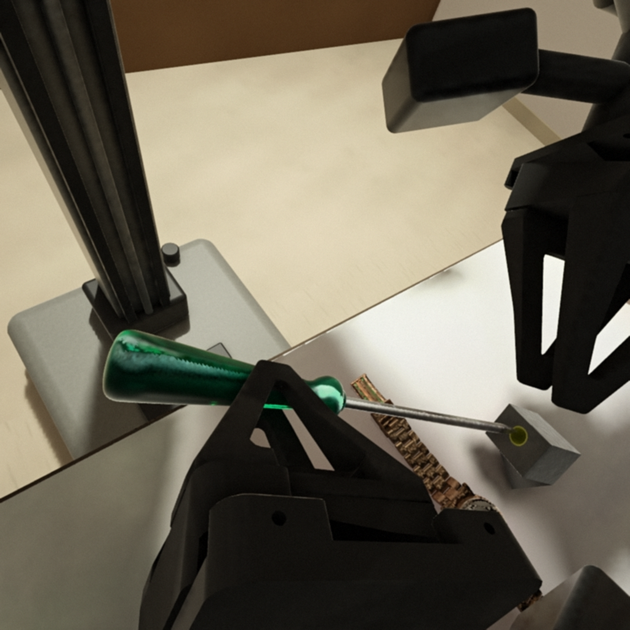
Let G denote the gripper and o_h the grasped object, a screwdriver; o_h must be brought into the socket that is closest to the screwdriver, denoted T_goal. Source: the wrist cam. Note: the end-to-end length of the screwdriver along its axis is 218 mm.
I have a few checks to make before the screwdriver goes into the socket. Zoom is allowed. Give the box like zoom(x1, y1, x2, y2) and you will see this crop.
zoom(460, 380, 560, 480)
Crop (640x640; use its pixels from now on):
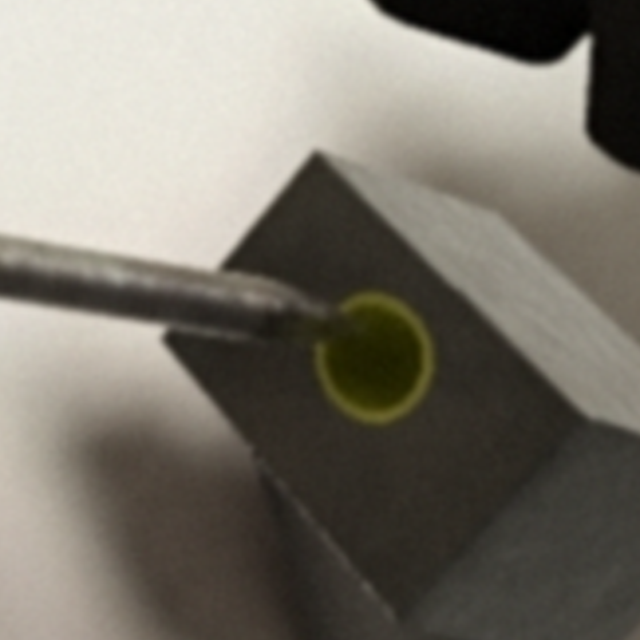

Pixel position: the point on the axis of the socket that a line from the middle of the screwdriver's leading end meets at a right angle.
(359, 353)

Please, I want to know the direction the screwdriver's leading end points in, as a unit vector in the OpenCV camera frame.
[0.89, 0.23, 0.39]

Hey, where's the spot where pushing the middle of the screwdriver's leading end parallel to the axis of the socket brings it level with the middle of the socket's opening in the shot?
(375, 331)

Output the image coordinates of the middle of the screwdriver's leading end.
(361, 327)

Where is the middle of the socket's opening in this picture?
(373, 357)

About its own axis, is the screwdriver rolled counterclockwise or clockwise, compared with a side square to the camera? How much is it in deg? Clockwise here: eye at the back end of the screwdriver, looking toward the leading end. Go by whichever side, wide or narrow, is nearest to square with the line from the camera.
clockwise, 30°

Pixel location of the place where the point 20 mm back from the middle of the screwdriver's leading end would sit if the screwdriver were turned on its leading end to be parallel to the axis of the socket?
(213, 279)

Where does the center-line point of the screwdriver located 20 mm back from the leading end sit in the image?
(206, 301)

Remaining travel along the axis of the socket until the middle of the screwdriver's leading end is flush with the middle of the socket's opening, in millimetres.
2 mm

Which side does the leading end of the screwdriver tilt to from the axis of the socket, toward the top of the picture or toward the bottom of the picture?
up

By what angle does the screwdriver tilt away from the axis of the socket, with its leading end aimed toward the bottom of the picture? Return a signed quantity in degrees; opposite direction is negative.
-6
